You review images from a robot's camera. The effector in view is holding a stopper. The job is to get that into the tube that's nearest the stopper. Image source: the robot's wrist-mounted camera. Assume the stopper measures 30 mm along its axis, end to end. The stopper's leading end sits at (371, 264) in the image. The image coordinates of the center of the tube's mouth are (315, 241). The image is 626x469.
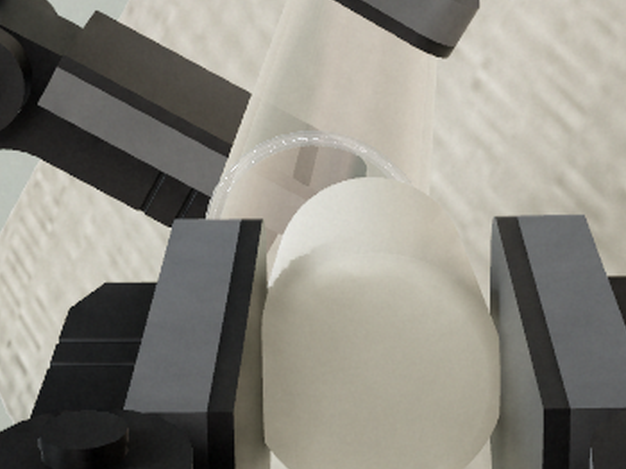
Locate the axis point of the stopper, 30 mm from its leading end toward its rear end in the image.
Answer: (375, 384)

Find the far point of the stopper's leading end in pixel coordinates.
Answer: (355, 352)

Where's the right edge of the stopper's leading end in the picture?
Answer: (463, 279)

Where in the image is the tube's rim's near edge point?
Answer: (331, 148)

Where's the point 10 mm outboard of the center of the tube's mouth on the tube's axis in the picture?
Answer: (307, 279)

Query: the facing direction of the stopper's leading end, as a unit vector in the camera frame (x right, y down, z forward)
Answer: [0.01, -0.22, 0.98]

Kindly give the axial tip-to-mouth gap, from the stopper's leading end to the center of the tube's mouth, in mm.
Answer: 7 mm

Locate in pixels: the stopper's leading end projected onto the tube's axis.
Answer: (309, 267)

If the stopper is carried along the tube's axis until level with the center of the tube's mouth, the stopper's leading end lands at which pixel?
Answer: (374, 238)

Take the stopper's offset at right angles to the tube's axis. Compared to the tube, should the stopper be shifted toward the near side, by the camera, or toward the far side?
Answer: Toward the far side, 1 mm.

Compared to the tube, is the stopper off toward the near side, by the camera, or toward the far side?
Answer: Toward the near side, 1 mm.

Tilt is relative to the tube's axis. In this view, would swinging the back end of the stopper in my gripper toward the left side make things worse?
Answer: No

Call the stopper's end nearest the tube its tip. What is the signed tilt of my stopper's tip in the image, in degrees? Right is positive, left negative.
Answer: -2.8°

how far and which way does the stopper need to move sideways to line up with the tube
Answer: 5 mm left

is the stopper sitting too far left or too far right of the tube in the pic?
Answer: too far right

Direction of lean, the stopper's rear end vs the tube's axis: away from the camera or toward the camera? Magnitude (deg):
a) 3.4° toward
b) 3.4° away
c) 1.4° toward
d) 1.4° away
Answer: a

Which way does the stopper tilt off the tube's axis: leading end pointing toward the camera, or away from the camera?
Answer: Away
